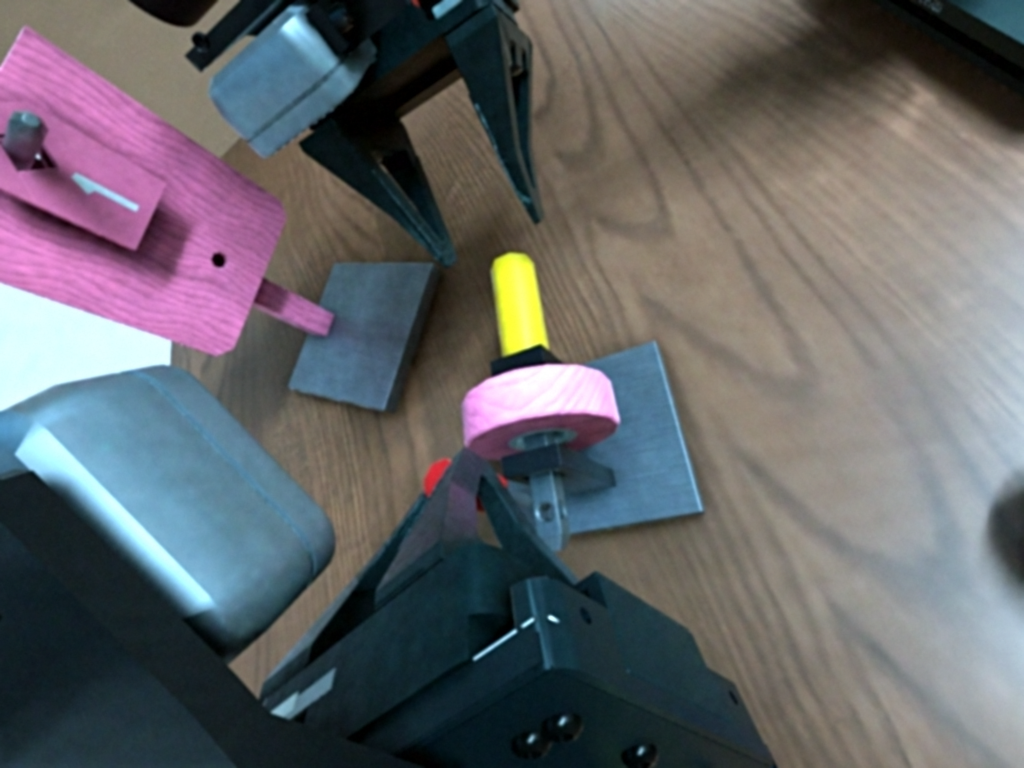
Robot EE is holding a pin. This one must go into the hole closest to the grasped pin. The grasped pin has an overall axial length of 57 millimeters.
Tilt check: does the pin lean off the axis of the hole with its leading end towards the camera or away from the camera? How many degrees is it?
8 degrees towards
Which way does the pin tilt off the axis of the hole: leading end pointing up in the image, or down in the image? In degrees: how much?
1 degree down
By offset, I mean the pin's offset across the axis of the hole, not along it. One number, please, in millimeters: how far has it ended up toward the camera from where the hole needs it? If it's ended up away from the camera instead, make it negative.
-5.9 mm
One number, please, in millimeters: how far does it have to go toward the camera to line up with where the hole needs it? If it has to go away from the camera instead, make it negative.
+5.9 mm
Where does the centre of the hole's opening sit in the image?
x=545, y=511
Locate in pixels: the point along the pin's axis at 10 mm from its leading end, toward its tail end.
x=518, y=499
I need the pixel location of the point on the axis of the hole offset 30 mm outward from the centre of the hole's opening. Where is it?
x=512, y=506
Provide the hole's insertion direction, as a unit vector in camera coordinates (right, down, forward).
[0.47, 0.29, 0.83]
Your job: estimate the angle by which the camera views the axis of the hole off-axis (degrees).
24
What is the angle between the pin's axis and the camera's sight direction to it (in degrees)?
35
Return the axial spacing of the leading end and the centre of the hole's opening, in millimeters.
2.3
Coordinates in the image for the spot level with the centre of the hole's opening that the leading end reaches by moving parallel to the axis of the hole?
x=534, y=502
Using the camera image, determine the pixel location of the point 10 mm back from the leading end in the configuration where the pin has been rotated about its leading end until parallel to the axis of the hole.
x=521, y=500
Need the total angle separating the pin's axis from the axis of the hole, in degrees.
9
